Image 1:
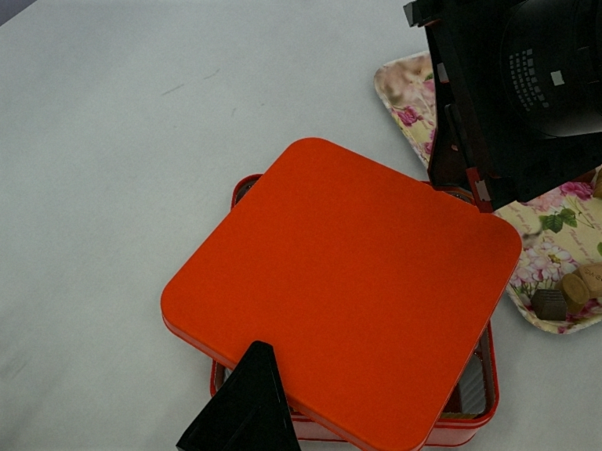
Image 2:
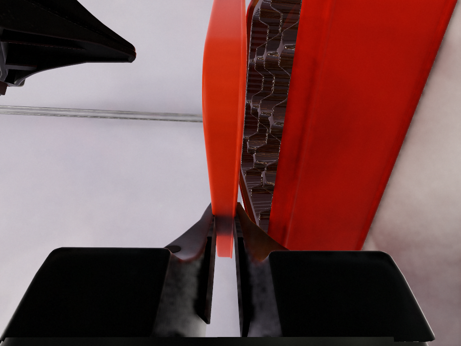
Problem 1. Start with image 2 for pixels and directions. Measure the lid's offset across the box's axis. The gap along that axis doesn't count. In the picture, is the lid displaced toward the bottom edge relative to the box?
Yes

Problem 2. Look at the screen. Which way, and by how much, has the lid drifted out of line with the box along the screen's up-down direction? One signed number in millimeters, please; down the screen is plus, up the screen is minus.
+7 mm

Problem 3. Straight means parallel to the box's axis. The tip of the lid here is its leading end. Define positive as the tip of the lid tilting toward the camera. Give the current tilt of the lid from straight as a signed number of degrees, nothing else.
5

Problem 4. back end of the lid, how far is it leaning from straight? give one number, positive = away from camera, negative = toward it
+5°

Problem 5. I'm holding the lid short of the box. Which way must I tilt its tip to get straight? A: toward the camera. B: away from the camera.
B
